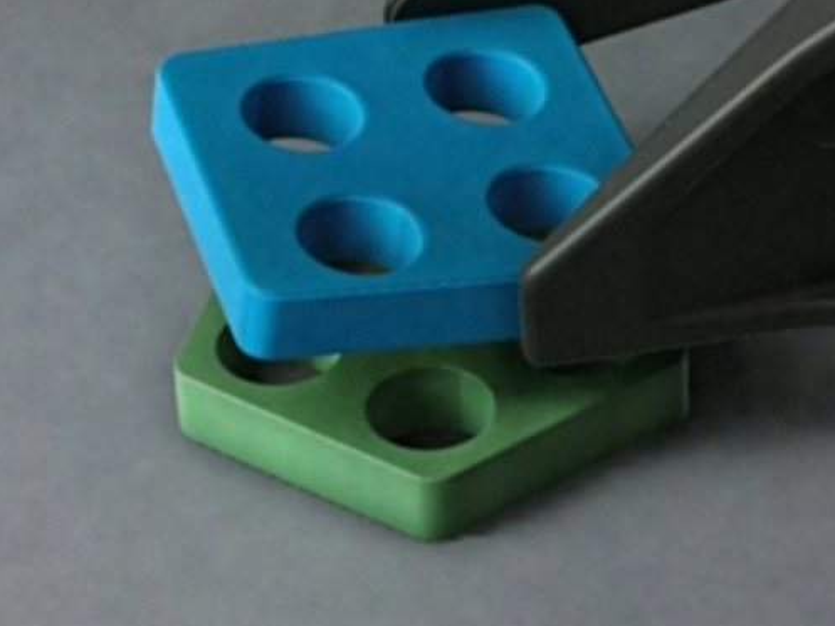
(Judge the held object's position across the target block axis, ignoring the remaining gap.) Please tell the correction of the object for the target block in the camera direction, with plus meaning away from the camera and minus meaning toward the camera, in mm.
-1.2 mm

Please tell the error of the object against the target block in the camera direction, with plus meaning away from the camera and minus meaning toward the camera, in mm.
+1.2 mm

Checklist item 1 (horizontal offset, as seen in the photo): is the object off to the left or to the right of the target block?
Left

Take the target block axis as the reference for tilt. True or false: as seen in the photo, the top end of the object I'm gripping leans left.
False
